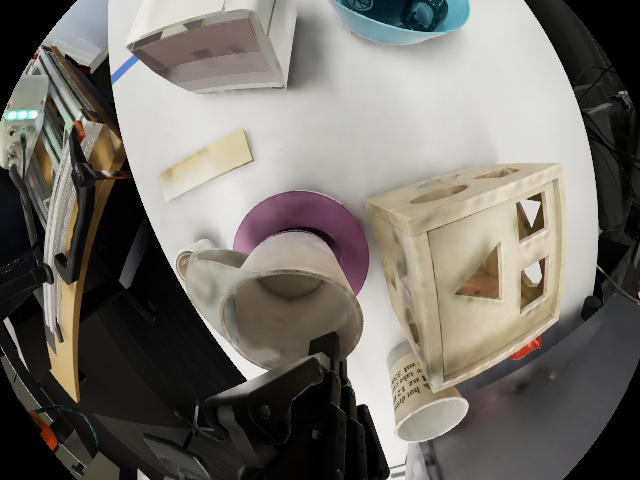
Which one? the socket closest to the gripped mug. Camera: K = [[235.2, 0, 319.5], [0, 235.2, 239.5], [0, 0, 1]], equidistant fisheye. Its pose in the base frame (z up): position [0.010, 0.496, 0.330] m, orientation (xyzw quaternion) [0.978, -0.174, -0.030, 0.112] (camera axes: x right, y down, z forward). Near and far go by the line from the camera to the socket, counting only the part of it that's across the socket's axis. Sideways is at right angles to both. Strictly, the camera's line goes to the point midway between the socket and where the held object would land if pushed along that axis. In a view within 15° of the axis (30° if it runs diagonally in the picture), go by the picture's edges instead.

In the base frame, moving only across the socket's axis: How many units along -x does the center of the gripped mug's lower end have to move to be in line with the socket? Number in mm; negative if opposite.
-6
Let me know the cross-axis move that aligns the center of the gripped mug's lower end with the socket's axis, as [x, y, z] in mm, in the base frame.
[5.8, -2.3, 0.0]
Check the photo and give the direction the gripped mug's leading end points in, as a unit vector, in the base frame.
[-0.13, 0.06, -0.99]
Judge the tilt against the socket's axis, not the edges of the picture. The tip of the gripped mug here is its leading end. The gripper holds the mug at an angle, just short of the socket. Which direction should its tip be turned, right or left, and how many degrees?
Right, 8 degrees
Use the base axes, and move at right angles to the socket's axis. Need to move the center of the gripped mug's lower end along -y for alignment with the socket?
Yes
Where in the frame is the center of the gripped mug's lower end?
(291, 266)
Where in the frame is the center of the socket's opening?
(298, 262)
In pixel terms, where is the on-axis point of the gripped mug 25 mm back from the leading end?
(291, 275)
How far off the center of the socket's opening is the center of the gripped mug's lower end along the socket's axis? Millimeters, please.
Can't tell exactly at this size: about 1 to 26 mm. A closer look would settle it.
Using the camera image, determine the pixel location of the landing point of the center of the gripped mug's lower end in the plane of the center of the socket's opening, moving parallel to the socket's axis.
(292, 262)
